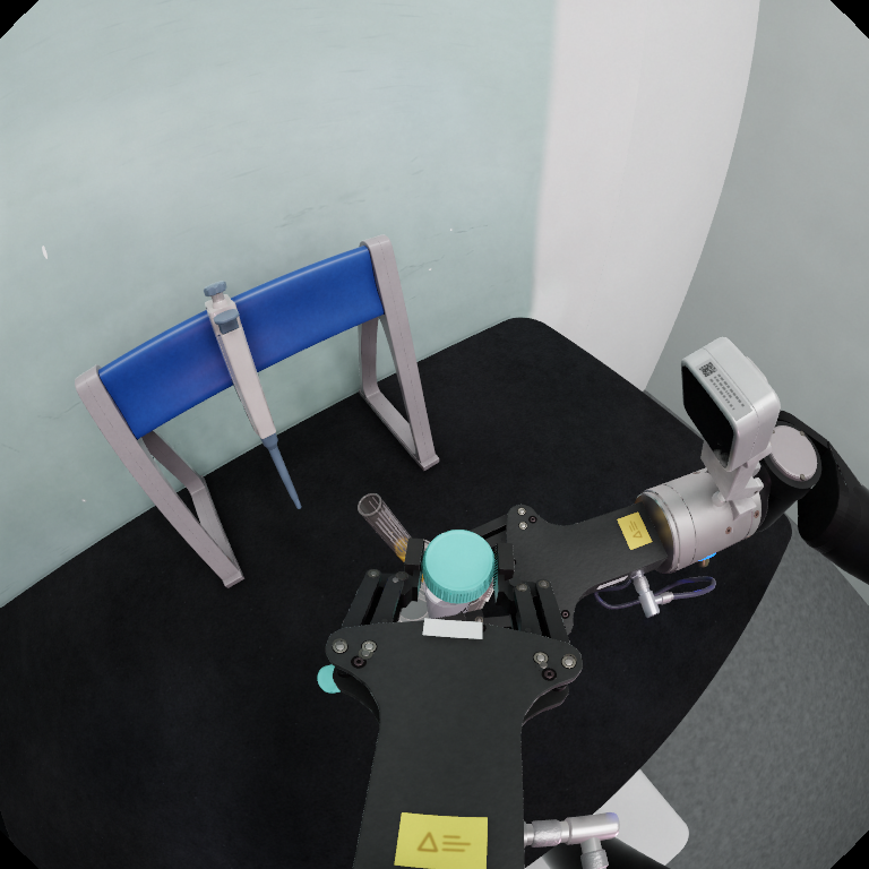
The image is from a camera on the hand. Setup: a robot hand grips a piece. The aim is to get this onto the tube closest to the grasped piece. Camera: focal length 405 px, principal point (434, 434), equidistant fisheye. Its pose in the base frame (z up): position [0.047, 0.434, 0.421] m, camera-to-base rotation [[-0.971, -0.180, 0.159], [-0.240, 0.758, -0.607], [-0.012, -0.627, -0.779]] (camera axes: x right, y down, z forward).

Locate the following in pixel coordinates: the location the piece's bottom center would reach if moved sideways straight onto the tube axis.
(449, 566)
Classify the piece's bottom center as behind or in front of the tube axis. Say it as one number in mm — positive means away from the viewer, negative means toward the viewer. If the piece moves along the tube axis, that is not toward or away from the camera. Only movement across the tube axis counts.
-1.9
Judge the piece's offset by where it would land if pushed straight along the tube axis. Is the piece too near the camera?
Yes
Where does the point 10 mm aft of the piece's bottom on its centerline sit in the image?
(458, 562)
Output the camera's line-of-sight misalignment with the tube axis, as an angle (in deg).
17.8°
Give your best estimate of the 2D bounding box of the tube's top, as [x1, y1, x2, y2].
[423, 560, 474, 607]
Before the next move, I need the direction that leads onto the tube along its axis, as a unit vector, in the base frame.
[0.00, 0.00, -1.00]
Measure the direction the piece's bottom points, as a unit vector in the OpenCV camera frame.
[0.00, 0.66, 0.75]
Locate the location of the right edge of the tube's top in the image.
(474, 585)
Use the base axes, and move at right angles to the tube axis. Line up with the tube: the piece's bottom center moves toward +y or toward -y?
-y
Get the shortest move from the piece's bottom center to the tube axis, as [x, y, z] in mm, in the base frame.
[4.3, -1.3, 0.0]
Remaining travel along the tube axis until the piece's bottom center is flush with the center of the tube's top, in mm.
27.1 mm
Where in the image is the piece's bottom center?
(457, 570)
